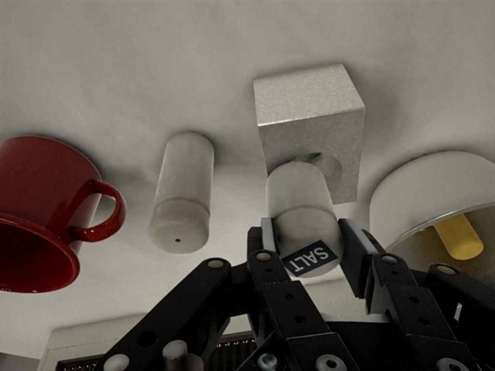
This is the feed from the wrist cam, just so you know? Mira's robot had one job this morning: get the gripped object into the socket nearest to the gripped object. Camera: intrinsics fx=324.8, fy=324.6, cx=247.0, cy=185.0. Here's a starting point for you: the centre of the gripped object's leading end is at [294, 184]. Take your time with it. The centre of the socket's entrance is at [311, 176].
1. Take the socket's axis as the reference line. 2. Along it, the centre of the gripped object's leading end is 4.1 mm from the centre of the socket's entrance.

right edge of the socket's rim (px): [342, 169]
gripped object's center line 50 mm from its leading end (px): [305, 243]
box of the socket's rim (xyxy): [281, 152, 342, 196]
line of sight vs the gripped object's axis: 38°
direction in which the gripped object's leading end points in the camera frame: [0.01, -0.61, 0.79]
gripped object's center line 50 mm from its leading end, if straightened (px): [307, 251]
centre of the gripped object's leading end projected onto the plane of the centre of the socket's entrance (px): [294, 179]

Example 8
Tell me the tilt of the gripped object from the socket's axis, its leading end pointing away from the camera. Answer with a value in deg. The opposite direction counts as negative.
8

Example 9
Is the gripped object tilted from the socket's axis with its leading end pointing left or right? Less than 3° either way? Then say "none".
none

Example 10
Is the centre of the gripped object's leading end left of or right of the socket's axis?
left
